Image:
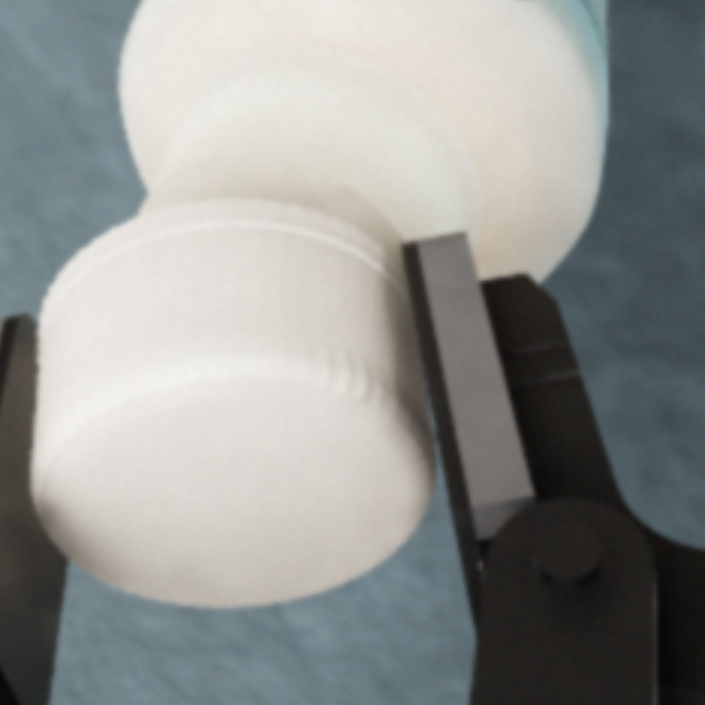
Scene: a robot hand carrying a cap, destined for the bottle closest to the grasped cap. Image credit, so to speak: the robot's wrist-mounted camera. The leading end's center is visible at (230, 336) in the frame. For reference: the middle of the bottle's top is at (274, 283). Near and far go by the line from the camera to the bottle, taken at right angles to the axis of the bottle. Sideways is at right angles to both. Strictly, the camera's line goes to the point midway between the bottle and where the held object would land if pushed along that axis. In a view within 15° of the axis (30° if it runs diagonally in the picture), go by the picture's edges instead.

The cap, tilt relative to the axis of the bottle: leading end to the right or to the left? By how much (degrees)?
22.1° left

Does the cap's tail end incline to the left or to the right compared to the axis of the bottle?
right

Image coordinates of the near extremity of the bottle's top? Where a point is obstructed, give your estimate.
(331, 174)

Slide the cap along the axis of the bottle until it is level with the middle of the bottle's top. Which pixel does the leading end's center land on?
(260, 279)

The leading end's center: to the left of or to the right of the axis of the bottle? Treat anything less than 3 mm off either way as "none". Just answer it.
none

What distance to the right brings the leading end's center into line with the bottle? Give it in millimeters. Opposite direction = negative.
2

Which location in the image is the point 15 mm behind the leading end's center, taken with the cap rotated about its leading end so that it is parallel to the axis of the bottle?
(178, 435)

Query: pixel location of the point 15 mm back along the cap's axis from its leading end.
(234, 452)

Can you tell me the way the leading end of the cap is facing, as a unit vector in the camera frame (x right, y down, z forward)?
[-0.07, -0.66, 0.75]
